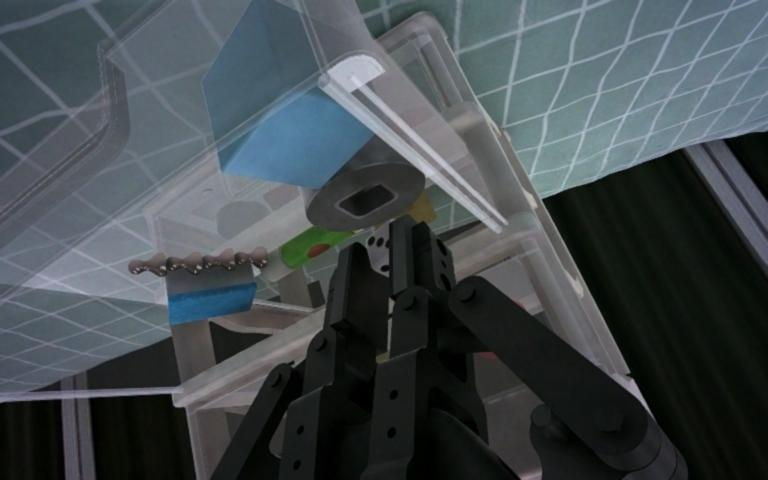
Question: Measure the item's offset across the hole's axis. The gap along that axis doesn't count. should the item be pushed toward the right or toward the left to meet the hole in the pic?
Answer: toward the left
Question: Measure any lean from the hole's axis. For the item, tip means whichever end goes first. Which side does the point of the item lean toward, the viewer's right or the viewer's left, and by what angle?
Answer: The viewer's right, 3°
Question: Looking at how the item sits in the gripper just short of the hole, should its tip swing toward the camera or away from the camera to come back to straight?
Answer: Its tip should swing 20° toward the camera.
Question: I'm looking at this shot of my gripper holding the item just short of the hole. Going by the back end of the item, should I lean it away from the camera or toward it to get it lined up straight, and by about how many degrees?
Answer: Away from the camera, 20°
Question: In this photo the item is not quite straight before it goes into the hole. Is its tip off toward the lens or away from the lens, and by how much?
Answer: Away from the lens, 20°
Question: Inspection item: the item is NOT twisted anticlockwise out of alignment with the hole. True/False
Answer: False
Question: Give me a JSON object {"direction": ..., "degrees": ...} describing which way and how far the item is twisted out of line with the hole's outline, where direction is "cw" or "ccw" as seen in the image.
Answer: {"direction": "ccw", "degrees": 13}
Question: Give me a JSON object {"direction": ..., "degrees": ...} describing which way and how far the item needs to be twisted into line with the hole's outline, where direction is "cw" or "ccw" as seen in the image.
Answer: {"direction": "cw", "degrees": 13}
